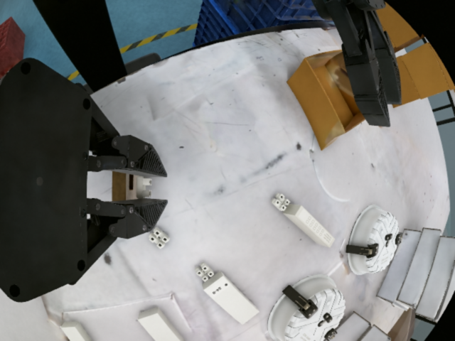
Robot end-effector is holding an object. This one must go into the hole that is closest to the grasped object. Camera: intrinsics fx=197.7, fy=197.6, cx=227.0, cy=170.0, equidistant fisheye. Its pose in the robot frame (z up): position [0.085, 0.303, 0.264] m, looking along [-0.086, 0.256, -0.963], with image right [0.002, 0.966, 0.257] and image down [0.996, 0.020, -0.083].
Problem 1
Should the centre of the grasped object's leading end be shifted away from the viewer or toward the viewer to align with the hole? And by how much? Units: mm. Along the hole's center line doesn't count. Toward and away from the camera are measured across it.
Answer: Hard to tell from this view: somewhere between 7 mm toward and 13 mm away. I'd look again from closer, or from another side.
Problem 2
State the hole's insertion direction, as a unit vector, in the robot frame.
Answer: [0.00, -1.00, 0.00]
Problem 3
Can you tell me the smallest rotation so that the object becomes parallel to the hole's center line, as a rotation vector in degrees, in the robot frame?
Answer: [0, 0, 1]
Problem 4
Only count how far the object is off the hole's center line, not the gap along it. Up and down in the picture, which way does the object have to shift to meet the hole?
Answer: Up
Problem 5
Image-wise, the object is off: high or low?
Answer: Low
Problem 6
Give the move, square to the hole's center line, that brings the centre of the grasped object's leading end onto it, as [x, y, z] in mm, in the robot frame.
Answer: [-9.5, 0.0, -3.2]
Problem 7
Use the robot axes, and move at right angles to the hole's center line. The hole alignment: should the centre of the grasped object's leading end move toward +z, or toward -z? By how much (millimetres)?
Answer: Hard to tell from this view: somewhere between 6 mm -z and 14 mm +z. I'd look again from closer, or from another side.
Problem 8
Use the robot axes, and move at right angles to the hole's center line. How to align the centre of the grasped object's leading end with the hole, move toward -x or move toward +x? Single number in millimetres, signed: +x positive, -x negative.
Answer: -10
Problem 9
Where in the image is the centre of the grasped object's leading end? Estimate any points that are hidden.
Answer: (137, 187)
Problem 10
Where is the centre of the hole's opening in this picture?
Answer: (131, 178)
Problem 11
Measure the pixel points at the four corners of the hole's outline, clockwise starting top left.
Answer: (129, 165), (133, 167), (133, 189), (128, 190)
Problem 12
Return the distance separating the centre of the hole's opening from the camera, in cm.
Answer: 21.6 cm
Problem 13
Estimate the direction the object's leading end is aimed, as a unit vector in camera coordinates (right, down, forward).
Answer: [-0.97, -0.03, -0.25]
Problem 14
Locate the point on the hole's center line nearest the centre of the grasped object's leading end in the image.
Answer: (138, 178)
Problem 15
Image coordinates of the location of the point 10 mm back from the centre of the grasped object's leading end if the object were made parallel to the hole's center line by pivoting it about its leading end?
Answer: (146, 187)
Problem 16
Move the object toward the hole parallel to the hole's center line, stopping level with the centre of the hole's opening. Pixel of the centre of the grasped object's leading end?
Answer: (130, 187)
